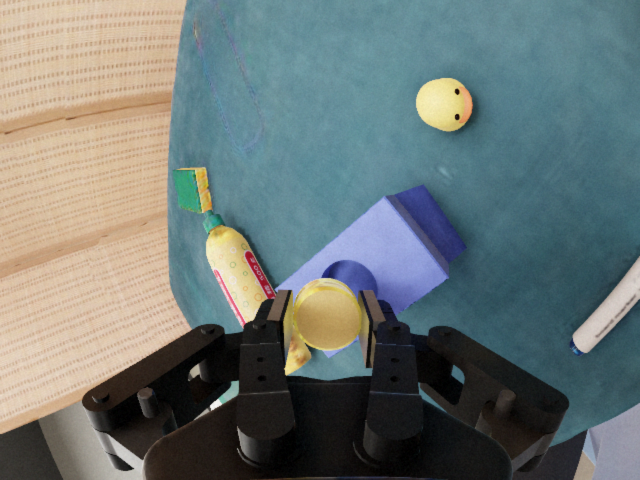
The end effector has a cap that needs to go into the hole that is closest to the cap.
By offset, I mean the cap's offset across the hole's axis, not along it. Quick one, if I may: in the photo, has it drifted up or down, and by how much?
Down, 4.1 mm
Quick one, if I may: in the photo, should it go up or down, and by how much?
Up, 4.1 mm
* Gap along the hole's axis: 24.7 mm
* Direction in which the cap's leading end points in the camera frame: [0.00, -0.01, 1.00]
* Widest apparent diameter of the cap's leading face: 64 px
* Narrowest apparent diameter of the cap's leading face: 61 px
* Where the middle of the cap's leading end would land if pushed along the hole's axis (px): (340, 294)
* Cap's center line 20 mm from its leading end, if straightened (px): (310, 323)
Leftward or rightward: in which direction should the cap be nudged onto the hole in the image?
Rightward
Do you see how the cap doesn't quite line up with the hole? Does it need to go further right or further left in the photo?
It needs to go further right.
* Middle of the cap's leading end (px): (325, 309)
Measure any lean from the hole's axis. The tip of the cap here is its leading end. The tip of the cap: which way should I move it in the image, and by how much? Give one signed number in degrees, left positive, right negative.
-21°
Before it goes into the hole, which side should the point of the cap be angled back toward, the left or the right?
It should be angled back toward the right.
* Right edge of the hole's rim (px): (377, 291)
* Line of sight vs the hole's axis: 24°
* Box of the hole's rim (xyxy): [320, 259, 377, 316]
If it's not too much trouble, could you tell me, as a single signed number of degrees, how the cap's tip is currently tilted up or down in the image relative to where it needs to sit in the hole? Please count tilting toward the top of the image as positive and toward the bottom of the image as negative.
-9°
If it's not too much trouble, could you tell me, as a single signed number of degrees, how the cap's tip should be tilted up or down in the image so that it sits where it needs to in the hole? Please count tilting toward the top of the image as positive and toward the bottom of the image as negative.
+9°
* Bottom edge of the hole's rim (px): (347, 316)
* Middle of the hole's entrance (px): (348, 288)
